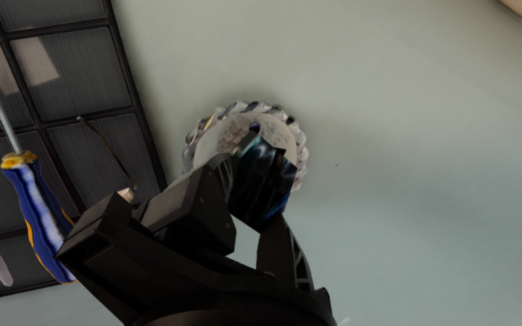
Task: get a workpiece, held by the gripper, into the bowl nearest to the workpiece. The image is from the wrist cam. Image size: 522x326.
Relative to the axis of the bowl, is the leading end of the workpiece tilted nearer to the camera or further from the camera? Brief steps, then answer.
Leading end at [252, 178]
10 mm back along its center line: [257, 182]
If it were straight, that would be at [254, 185]
The difference has a component of 1.7 px nearer to the camera
At about 1.39 px/mm, that's 1.7 / 1.39 = 1.2 mm
Its tail end leans asin(1.2 / 10) = 7° that way, so its leading end points further from the camera
So: further
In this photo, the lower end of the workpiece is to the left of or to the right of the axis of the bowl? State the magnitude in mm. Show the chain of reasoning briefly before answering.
Leading end at [252, 178], bowl at [246, 163]
Gap along the axis ≈ 20.9 mm
Pushed straight in, it lands at [248, 163]
Its miss has a component of 1.4 px to the right
Scale that way ≈ 1.44 px/mm
Offset = 1.4 / 1.44 = 1.0 mm
So: 1.0 mm right
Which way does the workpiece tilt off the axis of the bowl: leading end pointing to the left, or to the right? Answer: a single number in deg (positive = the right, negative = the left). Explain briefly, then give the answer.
Leading end at [252, 178]
10 mm back along its center line: [257, 182]
If it were straight, that would be at [254, 185]
The difference has a component of 3.7 px to the right
At about 1.62 px/mm, that's 3.7 / 1.62 = 2.3 mm
Its tail end leans asin(2.3 / 10) = 13° that way, so its leading end points to the left
So: -13
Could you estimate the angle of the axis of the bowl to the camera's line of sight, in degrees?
27
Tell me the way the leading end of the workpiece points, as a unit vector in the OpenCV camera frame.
[-0.34, -0.26, 0.90]
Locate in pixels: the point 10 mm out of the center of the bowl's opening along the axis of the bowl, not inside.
[248, 170]
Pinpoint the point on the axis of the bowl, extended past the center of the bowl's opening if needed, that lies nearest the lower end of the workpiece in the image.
[250, 178]
